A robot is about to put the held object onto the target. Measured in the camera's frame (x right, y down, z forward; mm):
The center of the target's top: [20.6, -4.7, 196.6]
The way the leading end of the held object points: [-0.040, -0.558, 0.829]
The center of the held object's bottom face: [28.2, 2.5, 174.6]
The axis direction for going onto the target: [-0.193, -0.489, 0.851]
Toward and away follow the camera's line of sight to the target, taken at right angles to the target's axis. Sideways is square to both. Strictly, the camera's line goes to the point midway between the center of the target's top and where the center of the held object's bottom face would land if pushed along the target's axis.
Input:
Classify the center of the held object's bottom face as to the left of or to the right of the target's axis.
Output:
Right

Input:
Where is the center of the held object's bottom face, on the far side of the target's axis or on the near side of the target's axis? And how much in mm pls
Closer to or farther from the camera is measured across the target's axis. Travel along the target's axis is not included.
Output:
Near side, 2 mm

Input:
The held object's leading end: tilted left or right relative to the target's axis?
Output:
Right
